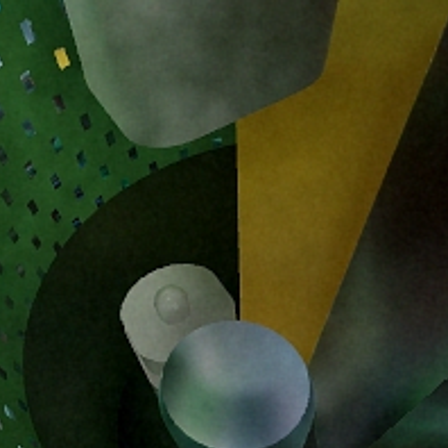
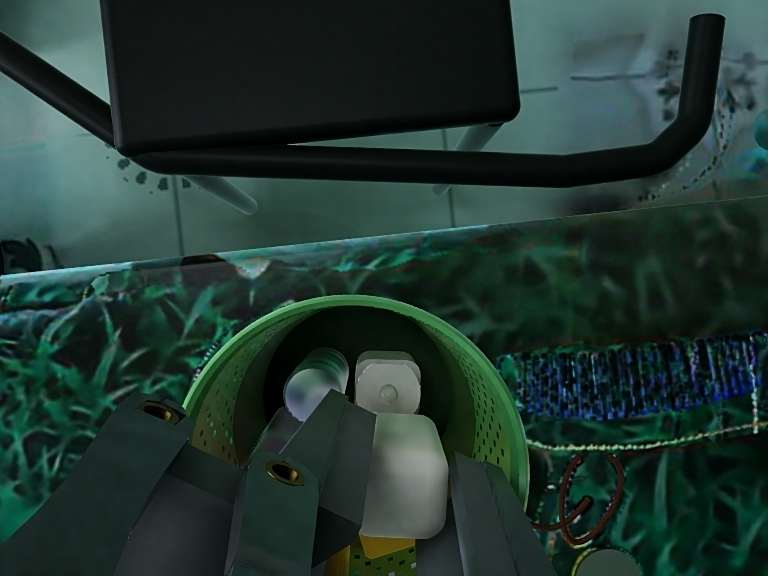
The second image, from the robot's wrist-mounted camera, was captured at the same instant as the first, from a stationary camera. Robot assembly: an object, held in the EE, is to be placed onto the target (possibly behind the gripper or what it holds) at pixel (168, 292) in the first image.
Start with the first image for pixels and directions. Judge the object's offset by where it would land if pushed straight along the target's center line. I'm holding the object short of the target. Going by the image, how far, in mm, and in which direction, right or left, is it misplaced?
8.5 mm, right
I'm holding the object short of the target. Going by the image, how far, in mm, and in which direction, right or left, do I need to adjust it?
8.5 mm, left
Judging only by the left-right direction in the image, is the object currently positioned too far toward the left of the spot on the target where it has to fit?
No
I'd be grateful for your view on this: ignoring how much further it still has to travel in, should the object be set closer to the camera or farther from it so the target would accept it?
closer
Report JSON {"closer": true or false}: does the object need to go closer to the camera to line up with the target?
{"closer": true}
